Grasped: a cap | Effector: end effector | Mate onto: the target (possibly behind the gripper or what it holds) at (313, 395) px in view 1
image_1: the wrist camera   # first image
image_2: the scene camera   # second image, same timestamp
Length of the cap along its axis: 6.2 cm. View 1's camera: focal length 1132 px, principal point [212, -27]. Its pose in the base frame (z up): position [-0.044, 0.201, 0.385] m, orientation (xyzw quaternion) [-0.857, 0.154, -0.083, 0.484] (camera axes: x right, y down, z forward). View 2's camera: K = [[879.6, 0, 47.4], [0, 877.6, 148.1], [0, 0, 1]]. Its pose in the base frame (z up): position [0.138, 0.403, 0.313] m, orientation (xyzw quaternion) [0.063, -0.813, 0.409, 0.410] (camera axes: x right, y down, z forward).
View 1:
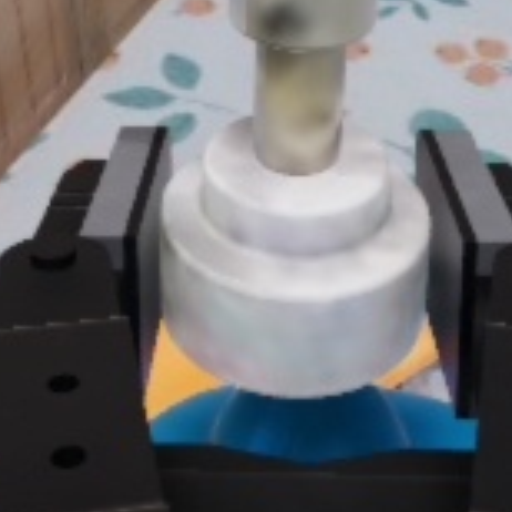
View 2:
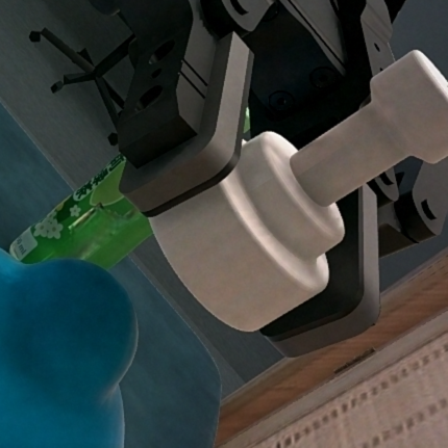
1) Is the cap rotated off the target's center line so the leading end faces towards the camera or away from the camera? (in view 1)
Towards
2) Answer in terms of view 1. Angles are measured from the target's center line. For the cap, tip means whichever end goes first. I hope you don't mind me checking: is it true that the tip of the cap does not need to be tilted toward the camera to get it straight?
Yes
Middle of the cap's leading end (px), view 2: [203, 249]
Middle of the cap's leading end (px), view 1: [290, 303]
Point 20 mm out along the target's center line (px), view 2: [195, 232]
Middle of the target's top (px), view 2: [118, 290]
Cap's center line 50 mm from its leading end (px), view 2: [432, 101]
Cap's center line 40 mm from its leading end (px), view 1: [301, 45]
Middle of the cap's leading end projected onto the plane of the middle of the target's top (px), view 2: [131, 302]
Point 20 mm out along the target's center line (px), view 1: [319, 298]
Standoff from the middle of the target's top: 1.9 cm
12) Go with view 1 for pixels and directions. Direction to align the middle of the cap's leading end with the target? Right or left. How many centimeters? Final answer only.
Right, 0.4 cm
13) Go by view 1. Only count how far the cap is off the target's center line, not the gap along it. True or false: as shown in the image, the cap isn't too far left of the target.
False
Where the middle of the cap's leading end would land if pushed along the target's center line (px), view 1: [286, 393]
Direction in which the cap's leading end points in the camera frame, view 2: [-0.70, 0.56, 0.44]
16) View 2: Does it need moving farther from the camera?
No.
